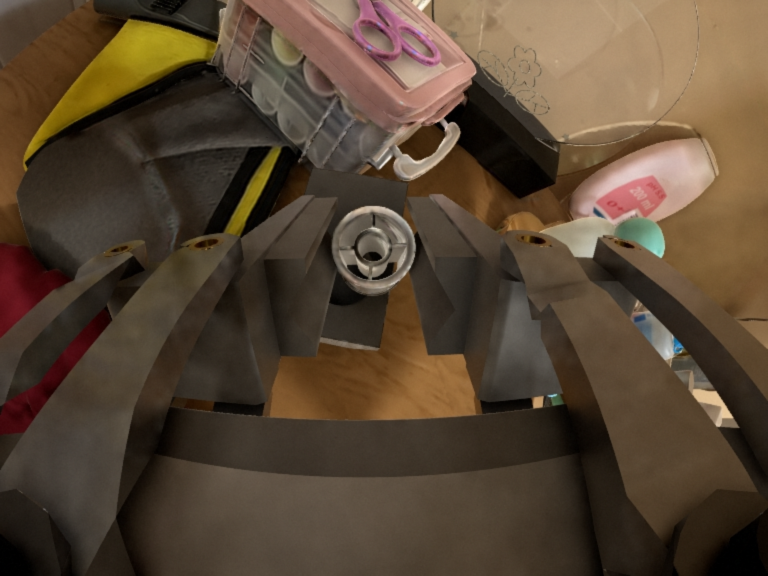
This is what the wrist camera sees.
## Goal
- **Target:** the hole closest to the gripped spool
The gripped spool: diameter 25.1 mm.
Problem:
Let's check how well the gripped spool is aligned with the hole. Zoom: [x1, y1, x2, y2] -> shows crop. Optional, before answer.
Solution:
[320, 180, 520, 380]
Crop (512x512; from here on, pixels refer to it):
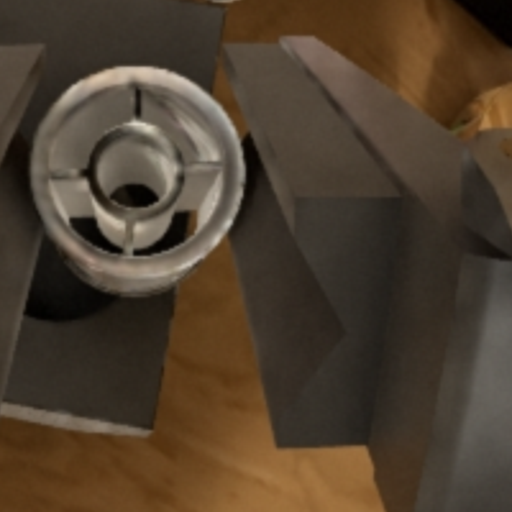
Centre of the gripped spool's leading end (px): [133, 212]
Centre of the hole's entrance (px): [59, 238]
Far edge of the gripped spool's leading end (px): [126, 130]
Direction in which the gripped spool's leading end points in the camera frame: [-0.04, 0.07, 1.00]
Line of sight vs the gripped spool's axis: 8 deg
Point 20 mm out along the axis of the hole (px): [49, 199]
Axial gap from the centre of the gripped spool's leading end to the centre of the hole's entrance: 4.7 mm
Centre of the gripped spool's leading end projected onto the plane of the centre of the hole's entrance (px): [132, 221]
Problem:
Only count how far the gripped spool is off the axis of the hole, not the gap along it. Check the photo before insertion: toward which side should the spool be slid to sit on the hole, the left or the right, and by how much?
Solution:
The left, 11.6 mm
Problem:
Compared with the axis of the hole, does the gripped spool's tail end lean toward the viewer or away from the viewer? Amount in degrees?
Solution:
Toward, 8 deg
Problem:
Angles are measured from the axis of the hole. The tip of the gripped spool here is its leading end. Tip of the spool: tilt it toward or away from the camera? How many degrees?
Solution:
Toward, 8°
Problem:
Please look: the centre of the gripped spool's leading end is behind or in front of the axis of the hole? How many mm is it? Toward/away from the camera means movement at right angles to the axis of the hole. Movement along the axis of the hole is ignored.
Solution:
Behind, 1.8 mm
